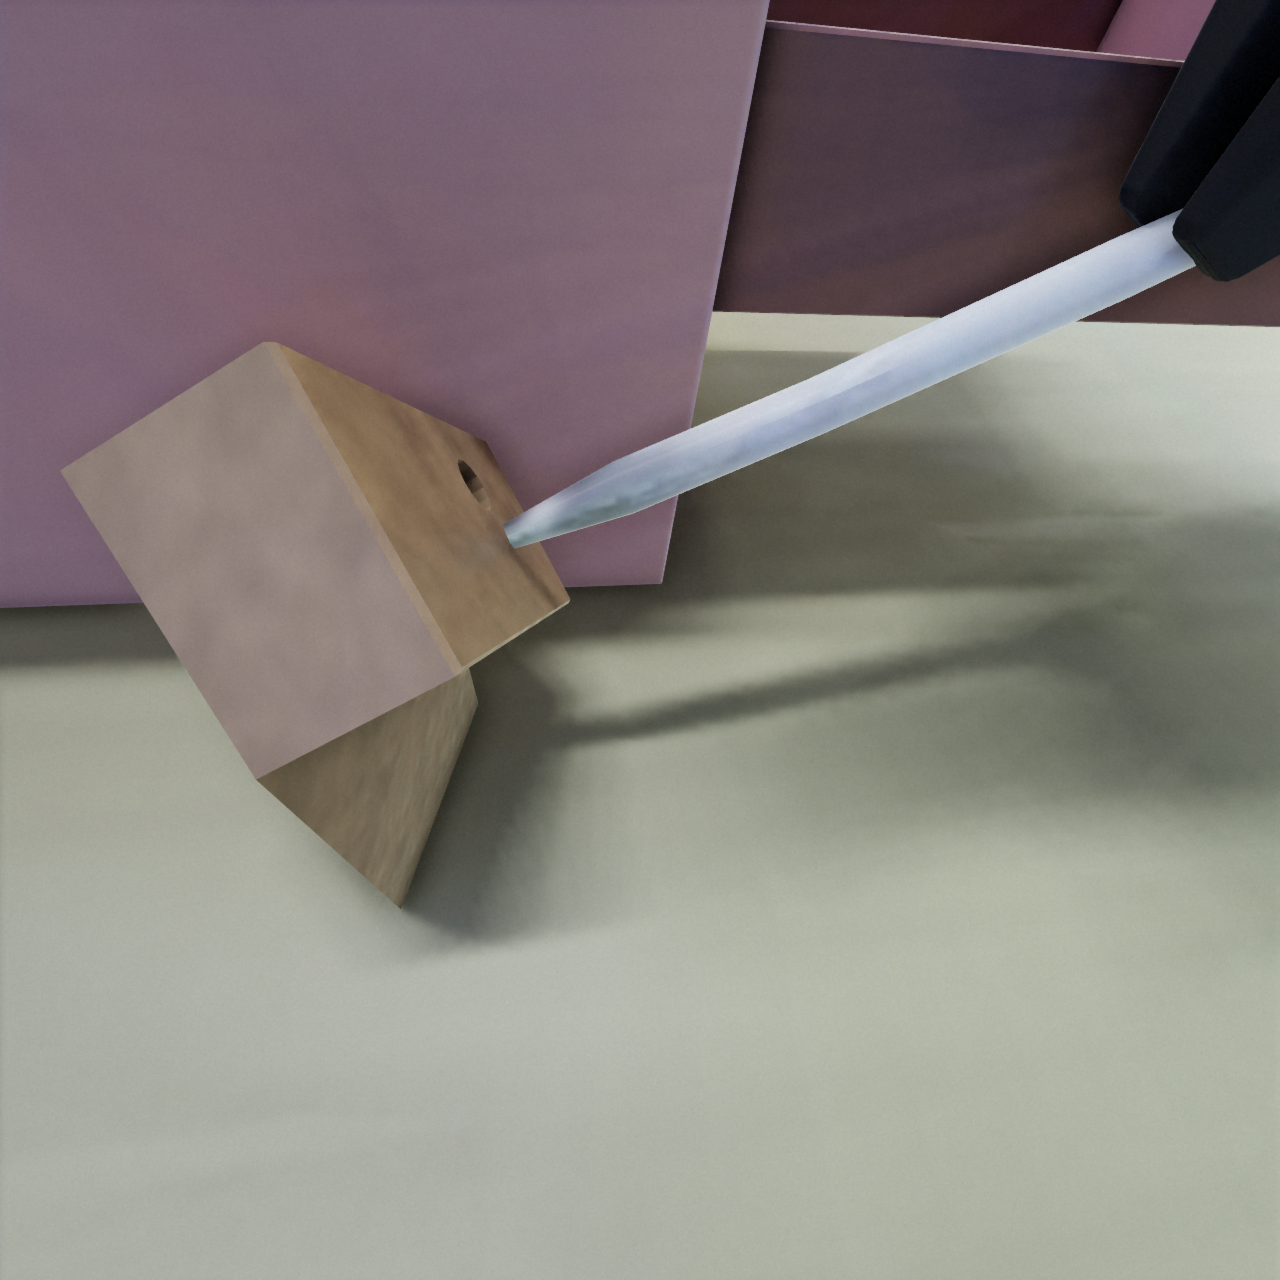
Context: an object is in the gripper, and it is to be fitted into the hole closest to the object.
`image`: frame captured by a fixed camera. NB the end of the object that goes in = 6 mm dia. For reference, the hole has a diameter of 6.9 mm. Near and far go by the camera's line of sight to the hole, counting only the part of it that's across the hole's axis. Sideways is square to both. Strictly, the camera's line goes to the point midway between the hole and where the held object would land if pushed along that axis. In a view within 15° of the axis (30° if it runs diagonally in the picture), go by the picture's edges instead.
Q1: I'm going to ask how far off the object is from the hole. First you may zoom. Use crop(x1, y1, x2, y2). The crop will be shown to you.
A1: crop(420, 320, 760, 660)
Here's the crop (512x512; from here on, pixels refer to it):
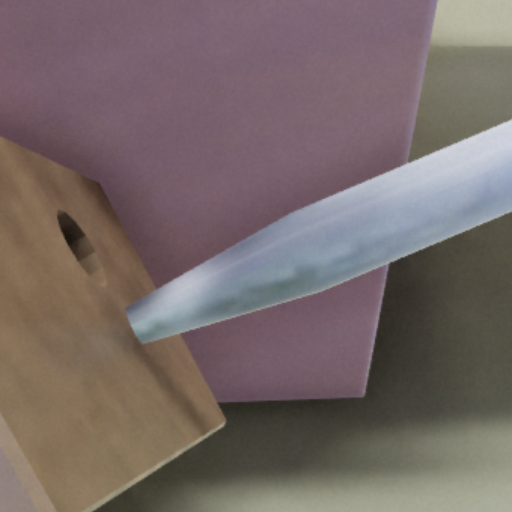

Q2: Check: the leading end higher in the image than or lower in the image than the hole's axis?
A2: lower

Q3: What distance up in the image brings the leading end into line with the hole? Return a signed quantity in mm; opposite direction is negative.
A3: 7.2

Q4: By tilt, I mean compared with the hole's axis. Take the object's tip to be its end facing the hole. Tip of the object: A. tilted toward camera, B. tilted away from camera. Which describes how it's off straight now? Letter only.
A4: A

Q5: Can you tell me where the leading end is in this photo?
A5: (134, 326)

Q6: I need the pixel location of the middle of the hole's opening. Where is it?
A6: (82, 248)

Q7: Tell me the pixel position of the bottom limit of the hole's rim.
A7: (105, 286)

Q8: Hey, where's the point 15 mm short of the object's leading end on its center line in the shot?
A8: (305, 250)

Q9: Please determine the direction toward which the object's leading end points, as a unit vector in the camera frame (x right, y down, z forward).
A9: [-0.92, 0.40, 0.02]

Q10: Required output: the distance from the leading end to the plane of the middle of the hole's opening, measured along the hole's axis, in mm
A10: 1.1

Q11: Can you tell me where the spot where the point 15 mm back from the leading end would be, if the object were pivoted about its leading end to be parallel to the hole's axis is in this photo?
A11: (298, 236)

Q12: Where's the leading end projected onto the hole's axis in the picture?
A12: (93, 242)
